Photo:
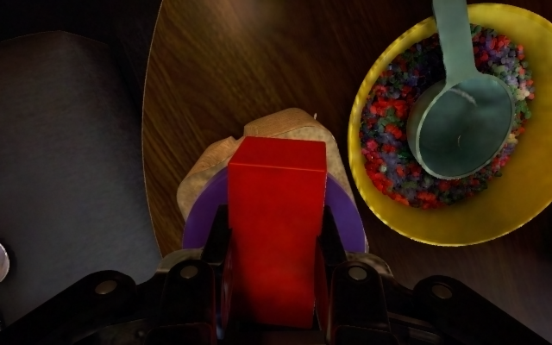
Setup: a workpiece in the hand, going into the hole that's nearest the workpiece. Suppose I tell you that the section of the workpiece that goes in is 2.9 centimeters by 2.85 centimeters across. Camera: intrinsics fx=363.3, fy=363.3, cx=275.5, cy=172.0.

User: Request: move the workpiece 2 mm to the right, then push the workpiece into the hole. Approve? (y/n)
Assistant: No. Tilt the workpiece's tail end 7.3° further from the camera, pivoting on its leading end. Twist it 8.3° anticlockwise, as seen from its tail end. Then make that move, and guide it straight in.

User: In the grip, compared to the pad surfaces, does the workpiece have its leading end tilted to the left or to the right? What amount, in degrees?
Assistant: 1.0° left

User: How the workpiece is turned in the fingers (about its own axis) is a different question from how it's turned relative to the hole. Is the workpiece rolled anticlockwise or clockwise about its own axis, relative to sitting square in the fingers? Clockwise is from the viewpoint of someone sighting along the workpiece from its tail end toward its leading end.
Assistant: Clockwise

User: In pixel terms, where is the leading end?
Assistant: [275, 297]

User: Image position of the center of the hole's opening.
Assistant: [280, 303]

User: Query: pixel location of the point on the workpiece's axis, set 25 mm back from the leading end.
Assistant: [277, 241]

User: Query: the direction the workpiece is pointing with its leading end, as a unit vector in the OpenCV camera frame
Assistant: [-0.04, 0.93, 0.37]

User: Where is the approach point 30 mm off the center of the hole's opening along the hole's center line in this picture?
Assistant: [281, 230]

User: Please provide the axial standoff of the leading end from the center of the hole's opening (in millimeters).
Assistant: 2

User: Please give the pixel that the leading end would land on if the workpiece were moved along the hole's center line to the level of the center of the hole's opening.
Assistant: [275, 303]

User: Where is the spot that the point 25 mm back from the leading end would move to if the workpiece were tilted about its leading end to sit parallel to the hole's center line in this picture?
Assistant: [275, 237]
